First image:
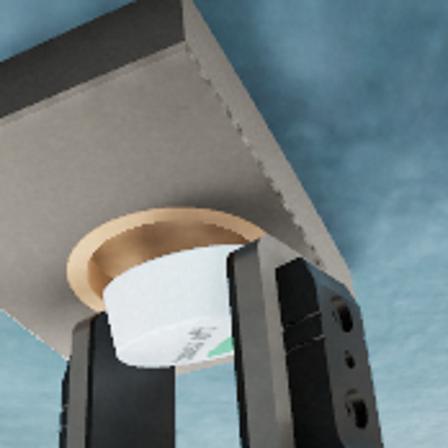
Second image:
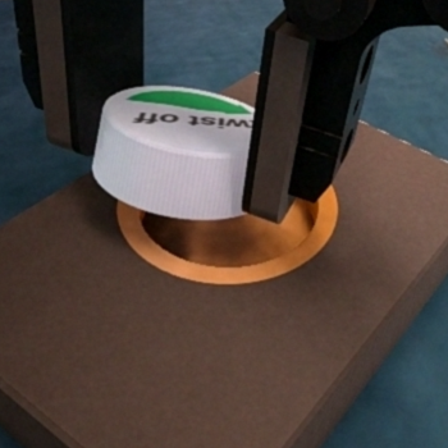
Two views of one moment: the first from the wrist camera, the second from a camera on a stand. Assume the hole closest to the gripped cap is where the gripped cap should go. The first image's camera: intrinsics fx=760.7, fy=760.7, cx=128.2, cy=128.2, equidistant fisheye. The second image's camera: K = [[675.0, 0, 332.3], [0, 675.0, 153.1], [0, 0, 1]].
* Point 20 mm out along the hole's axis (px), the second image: [231, 119]
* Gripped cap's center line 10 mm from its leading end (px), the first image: [201, 331]
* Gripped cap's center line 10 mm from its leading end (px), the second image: [192, 128]
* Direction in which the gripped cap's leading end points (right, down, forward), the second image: [-0.24, 0.90, 0.37]
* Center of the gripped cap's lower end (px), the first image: [191, 280]
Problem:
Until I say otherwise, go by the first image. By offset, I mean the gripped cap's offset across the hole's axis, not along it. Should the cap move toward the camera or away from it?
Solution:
away
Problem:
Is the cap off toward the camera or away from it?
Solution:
toward
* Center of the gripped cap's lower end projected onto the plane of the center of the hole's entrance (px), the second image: [184, 203]
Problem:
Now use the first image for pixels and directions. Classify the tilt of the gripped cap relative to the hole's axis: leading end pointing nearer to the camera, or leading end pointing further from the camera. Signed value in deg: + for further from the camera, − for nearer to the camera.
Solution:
-14.8
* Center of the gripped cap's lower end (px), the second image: [183, 175]
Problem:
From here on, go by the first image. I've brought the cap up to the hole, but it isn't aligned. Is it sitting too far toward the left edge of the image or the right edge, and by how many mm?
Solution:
The right edge, 3 mm
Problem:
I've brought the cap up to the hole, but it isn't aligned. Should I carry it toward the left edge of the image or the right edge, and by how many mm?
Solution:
The left edge, 3 mm
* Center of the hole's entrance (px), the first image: [175, 274]
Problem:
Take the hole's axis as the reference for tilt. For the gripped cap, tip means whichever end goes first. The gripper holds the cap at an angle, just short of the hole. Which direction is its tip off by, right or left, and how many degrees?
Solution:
Left, 8.8 degrees
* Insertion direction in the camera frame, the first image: [0.00, -0.71, 0.70]
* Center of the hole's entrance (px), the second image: [230, 200]
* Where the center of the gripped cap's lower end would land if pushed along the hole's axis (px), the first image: [189, 250]
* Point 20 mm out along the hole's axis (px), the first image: [178, 363]
